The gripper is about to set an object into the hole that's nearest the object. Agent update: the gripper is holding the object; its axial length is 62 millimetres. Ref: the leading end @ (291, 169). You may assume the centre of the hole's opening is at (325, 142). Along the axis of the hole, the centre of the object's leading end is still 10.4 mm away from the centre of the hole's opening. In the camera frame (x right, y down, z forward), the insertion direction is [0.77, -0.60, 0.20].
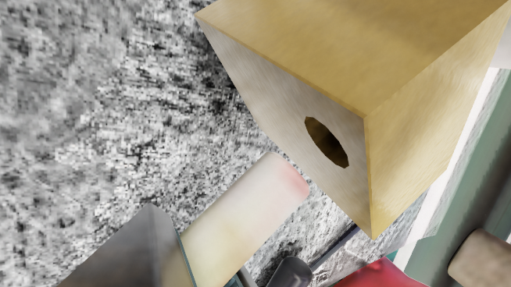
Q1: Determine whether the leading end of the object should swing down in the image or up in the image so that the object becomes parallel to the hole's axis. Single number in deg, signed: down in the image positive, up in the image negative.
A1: 6
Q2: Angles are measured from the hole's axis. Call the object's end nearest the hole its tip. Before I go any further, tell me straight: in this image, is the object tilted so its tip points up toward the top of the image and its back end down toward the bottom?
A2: Yes
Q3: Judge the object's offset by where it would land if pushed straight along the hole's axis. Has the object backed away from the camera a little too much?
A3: No
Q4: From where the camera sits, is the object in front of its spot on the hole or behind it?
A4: in front
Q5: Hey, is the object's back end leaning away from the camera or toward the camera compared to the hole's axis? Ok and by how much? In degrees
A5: toward, 1°
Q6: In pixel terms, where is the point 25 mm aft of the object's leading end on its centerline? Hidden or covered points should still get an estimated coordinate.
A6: (198, 263)
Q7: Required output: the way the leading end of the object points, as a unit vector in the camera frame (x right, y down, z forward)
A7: [0.70, -0.68, 0.23]
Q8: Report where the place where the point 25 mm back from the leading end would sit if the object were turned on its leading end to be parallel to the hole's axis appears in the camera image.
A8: (190, 251)
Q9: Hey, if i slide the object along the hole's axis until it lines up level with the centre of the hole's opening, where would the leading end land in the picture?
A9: (327, 140)
